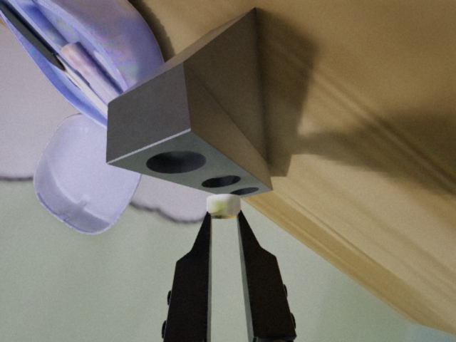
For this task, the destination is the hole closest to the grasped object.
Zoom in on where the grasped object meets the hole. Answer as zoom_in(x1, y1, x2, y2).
zoom_in(160, 140, 260, 240)
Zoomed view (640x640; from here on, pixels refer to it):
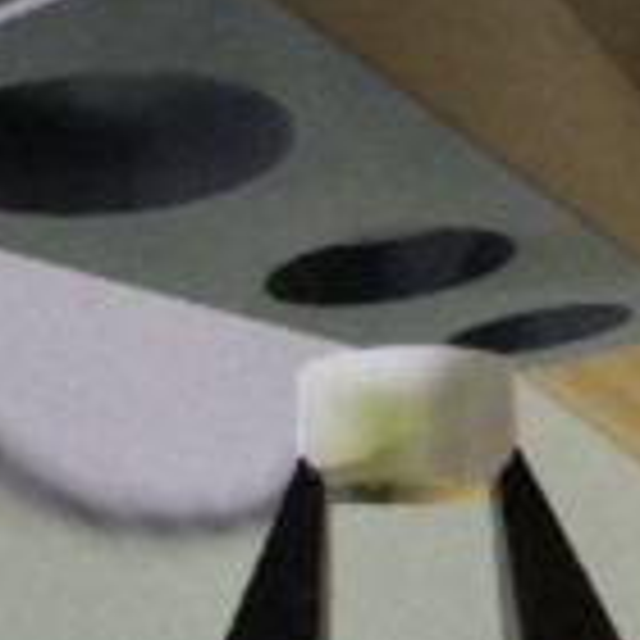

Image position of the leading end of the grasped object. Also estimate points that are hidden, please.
[406, 371]

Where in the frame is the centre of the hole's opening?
[391, 270]

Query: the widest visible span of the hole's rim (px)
256 px

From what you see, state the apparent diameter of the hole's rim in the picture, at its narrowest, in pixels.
69 px

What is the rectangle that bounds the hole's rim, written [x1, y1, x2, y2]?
[264, 227, 517, 306]

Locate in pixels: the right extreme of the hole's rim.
[517, 249]

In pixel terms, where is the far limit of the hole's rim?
[396, 301]

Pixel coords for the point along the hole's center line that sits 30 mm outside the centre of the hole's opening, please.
[444, 602]

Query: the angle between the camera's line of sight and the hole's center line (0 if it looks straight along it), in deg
74 deg

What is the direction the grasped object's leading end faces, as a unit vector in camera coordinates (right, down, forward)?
[-0.04, -0.94, 0.35]

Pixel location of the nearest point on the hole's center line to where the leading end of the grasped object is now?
[407, 370]

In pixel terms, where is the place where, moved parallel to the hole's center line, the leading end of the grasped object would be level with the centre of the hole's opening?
[390, 271]

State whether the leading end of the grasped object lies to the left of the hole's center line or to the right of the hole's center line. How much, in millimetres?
Left, 0.1 mm

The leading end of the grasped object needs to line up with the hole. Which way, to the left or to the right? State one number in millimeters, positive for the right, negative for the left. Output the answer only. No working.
0.1

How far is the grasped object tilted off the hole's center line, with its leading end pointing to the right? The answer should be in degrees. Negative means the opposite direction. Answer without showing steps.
7

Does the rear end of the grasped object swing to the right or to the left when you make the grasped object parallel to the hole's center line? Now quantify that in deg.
Right, 7 deg
